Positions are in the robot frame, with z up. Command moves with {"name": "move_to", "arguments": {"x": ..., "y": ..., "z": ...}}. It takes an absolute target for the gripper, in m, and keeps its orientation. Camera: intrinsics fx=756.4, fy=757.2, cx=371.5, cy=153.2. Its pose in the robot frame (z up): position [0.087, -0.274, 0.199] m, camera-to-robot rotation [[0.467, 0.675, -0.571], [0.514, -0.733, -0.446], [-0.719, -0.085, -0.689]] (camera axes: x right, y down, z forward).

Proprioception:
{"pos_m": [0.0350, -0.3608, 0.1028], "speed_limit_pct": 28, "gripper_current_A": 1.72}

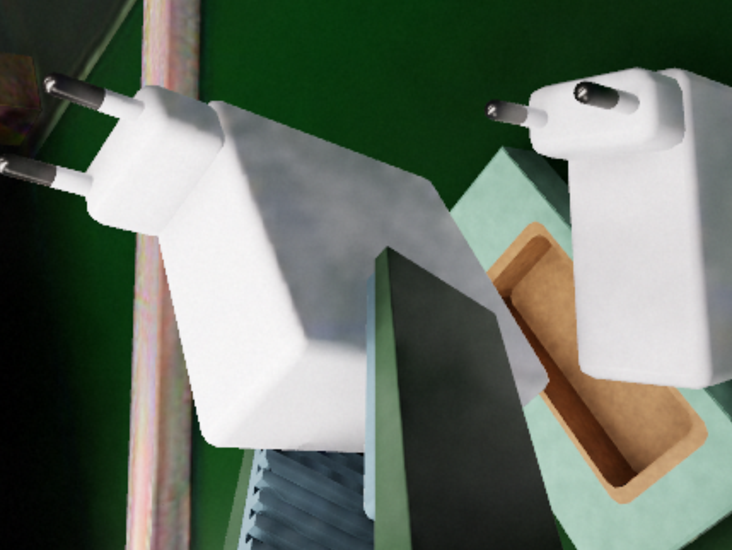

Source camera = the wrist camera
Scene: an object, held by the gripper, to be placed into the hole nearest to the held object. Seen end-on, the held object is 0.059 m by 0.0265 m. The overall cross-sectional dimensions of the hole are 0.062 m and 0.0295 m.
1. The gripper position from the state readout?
[0.0350, -0.3608, 0.1028]

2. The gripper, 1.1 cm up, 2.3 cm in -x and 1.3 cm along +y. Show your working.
Now at [0.0350, -0.3608, 0.1028]
Move by [-0.0230, 0.0130, 0.0110]
x: 0.0350 - 0.0230 = 0.0120
y: -0.3608 + 0.0130 = -0.3478
z: 0.1028 + 0.0110 = 0.1138
So: {"name": "move_to", "arguments": {"x": 0.0120, "y": -0.3478, "z": 0.1138}}

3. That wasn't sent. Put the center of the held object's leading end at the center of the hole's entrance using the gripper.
{"name": "move_to", "arguments": {"x": 0.0464, "y": -0.3704, "z": 0.0531}}

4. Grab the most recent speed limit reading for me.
28%
